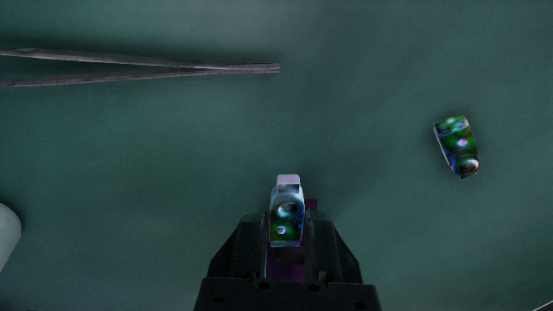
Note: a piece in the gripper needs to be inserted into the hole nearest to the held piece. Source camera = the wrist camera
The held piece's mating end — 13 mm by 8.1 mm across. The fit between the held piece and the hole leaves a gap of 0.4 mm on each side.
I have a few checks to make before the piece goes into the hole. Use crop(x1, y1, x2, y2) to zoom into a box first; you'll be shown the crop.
crop(210, 150, 360, 300)
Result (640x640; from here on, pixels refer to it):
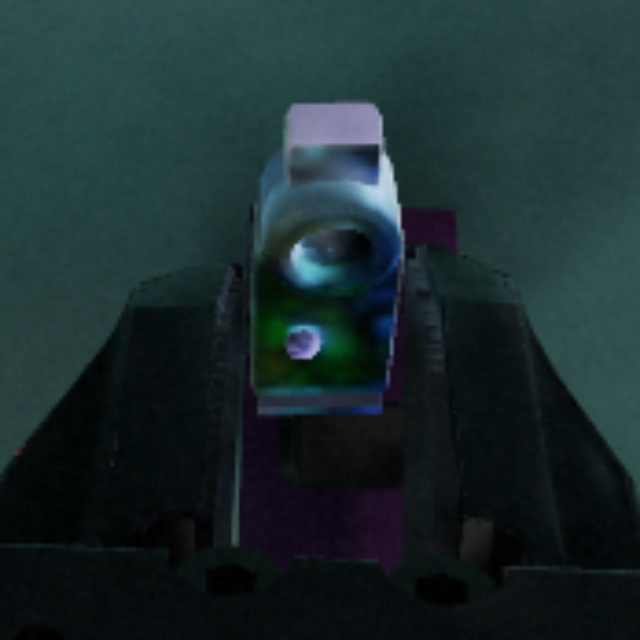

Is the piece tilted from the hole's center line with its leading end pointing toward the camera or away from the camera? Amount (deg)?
Away, 1°

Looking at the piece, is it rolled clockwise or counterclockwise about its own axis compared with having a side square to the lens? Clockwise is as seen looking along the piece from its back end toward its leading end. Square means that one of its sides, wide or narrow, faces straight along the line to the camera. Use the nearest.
Counterclockwise

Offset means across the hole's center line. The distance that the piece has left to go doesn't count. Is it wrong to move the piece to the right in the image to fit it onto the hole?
No

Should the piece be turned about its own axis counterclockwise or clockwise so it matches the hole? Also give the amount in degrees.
Clockwise, 3°
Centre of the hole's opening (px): [361, 443]
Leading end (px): [317, 381]
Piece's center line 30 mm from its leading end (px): [334, 157]
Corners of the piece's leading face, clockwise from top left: [251, 348], [378, 347], [385, 414], [253, 416]
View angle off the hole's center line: 37°
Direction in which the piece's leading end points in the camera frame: [-0.04, 0.76, 0.65]
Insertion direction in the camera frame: [-0.02, 0.77, 0.64]
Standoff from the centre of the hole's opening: 0.95 cm
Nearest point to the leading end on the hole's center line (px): [365, 382]
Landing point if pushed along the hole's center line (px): [314, 443]
